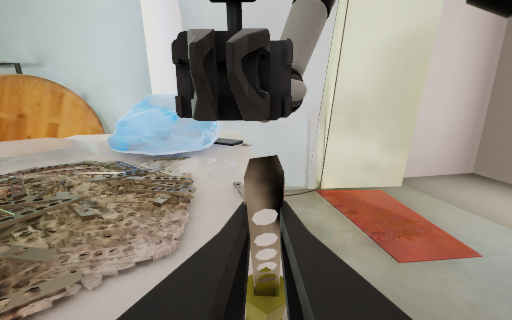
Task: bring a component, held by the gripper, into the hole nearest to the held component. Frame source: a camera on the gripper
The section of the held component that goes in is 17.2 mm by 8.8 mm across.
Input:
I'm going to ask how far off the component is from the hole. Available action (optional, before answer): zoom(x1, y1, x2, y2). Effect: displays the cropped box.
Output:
zoom(220, 220, 320, 320)
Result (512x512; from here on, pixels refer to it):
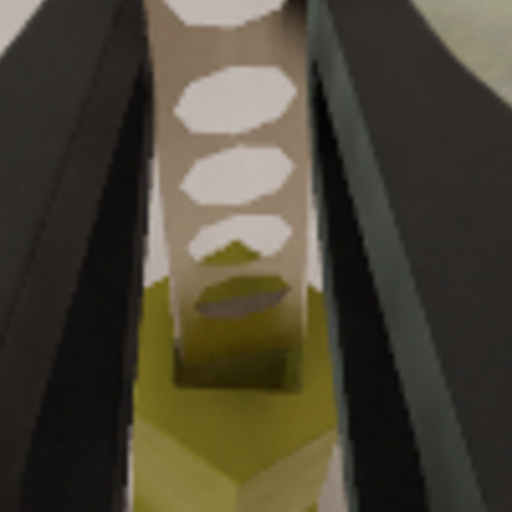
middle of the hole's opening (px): [237, 352]
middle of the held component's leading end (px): [237, 327]
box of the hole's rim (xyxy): [171, 313, 304, 393]
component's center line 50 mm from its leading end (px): [228, 126]
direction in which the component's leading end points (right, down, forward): [0.05, 0.78, 0.63]
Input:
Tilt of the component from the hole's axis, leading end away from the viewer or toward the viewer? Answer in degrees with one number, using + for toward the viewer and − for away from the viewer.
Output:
0
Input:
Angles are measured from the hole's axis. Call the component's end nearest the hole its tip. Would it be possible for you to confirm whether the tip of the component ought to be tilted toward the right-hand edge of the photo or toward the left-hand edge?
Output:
It ought to be tilted toward the left-hand edge.
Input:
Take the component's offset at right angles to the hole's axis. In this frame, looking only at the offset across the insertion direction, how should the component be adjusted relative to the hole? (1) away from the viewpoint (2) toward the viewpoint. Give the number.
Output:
2
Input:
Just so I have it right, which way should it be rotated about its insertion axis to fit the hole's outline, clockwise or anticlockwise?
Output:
Clockwise
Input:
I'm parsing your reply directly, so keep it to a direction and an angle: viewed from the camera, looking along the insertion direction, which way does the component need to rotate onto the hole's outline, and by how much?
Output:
clockwise 11°
